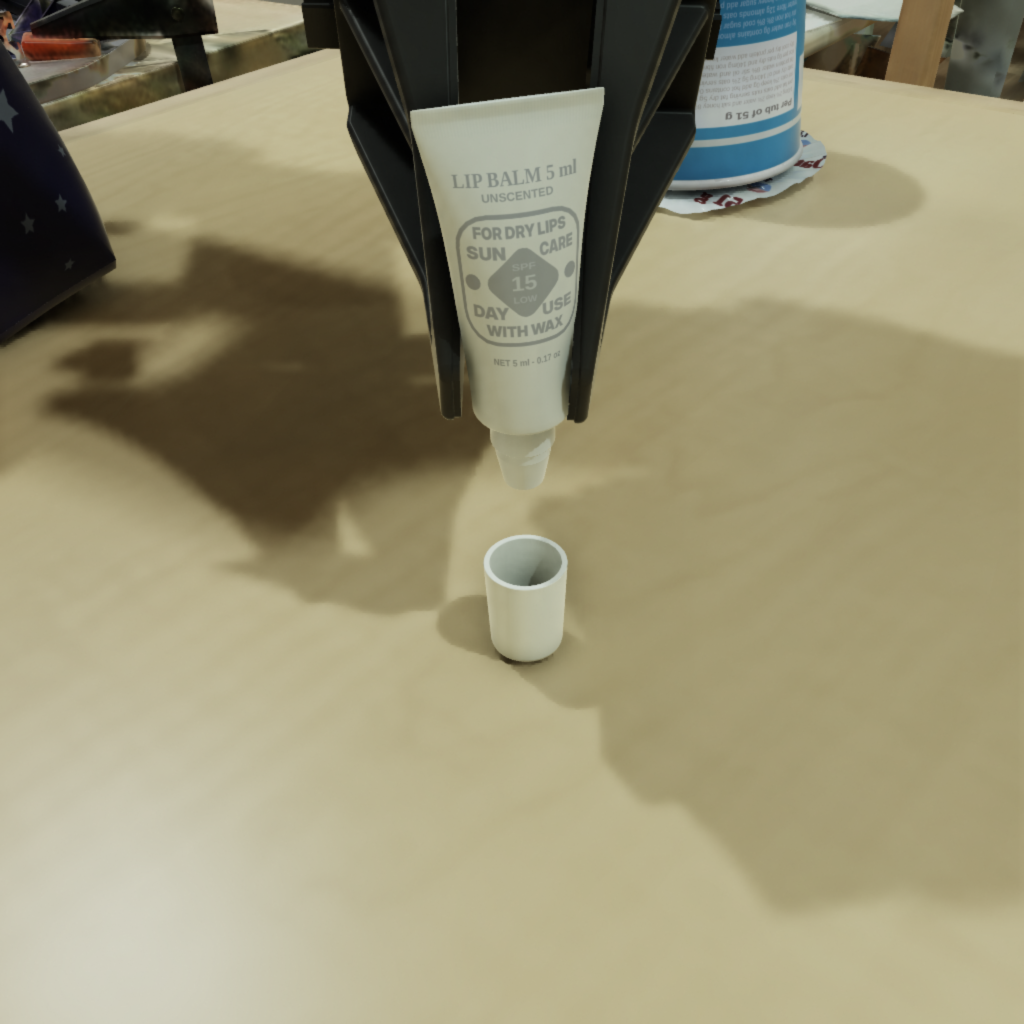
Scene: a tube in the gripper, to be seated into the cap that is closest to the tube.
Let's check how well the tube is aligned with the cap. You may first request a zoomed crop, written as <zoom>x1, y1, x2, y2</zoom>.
<zoom>400, 240, 780, 620</zoom>
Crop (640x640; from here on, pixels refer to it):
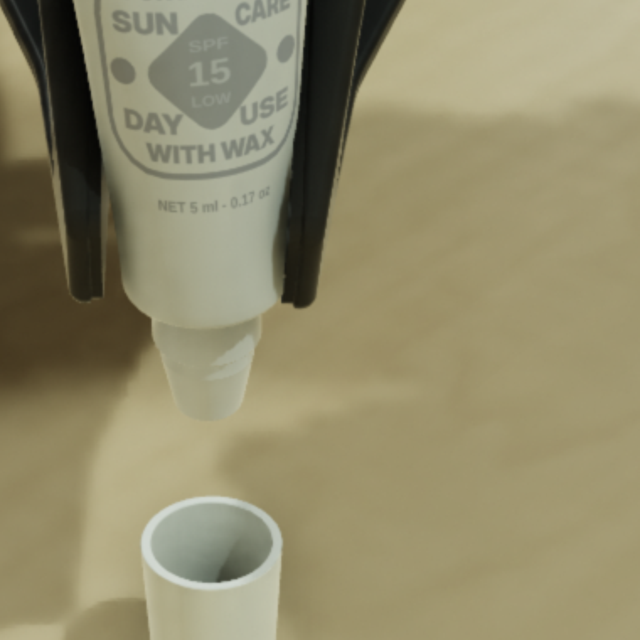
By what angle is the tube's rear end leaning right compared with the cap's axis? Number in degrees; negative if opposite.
0
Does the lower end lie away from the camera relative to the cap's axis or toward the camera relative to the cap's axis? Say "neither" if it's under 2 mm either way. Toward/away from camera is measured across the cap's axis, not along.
neither
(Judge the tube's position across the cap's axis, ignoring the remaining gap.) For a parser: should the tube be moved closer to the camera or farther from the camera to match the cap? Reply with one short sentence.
It should be moved closer to the camera.
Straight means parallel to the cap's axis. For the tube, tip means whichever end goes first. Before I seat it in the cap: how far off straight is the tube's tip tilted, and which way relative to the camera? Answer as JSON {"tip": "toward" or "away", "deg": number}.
{"tip": "away", "deg": 5}
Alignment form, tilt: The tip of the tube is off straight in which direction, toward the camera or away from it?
The tip is off straight by 5° away from the camera.
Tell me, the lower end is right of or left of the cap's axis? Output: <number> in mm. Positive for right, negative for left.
+0.2
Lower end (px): (208, 402)
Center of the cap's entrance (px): (211, 541)
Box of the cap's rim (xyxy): [151, 503, 271, 582]
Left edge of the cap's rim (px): (150, 543)
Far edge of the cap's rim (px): (210, 502)
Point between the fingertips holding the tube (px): (202, 267)
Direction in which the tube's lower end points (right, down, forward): [0.04, 0.73, 0.69]
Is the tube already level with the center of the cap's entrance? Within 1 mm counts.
No
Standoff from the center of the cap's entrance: 17.2 mm
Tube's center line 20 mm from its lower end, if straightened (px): (203, 230)
